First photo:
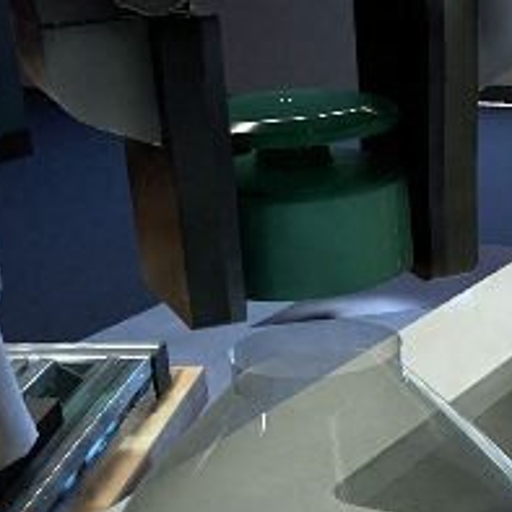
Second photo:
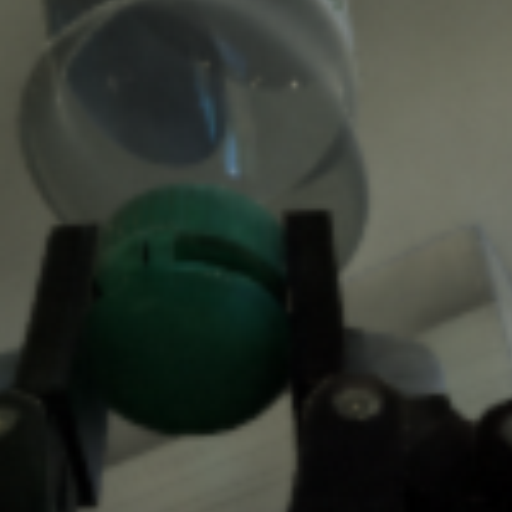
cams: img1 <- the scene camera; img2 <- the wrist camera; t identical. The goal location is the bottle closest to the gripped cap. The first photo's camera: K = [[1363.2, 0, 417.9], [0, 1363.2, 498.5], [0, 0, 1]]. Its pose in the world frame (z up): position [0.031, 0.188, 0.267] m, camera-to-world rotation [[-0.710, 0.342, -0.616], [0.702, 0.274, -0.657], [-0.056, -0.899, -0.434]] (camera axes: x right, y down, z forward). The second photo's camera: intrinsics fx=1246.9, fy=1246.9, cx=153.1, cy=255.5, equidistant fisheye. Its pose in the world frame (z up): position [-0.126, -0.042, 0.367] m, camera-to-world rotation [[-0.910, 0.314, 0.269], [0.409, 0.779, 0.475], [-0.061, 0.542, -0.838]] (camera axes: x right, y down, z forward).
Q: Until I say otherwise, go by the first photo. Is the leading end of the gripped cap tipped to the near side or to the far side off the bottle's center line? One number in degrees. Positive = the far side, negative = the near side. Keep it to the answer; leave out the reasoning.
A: +1

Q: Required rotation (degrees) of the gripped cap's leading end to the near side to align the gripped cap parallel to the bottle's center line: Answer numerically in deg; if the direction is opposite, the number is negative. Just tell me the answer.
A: +1

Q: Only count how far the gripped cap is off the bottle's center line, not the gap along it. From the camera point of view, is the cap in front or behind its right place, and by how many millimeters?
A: Behind, 6 mm

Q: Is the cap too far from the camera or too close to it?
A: Too far from the camera, by 6 mm.

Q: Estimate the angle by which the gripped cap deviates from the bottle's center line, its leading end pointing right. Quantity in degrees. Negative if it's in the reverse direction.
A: 0

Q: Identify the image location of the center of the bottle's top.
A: (318, 376)

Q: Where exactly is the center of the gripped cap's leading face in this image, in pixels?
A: (303, 267)

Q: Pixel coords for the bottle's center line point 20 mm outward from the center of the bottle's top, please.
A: (305, 231)

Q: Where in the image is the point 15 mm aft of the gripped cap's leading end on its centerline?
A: (292, 155)

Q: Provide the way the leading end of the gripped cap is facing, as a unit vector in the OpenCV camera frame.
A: [0.05, 0.89, 0.45]

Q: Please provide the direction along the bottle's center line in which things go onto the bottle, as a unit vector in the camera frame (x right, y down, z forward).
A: [0.06, 0.90, 0.43]

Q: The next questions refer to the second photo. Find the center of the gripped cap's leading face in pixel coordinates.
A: (193, 270)

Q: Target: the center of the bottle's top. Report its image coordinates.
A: (190, 250)

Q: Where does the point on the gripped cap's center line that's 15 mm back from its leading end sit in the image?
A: (189, 332)

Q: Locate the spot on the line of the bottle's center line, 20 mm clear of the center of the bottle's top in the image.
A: (185, 326)

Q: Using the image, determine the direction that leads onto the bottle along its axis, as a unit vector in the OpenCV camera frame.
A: [0.06, -0.54, 0.84]

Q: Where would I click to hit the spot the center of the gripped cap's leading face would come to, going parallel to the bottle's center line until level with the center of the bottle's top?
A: (196, 221)

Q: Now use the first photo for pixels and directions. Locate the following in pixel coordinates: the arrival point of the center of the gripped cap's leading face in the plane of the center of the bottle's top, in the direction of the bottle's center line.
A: (312, 363)

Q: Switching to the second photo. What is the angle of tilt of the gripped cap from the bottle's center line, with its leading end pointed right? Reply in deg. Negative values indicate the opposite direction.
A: 0
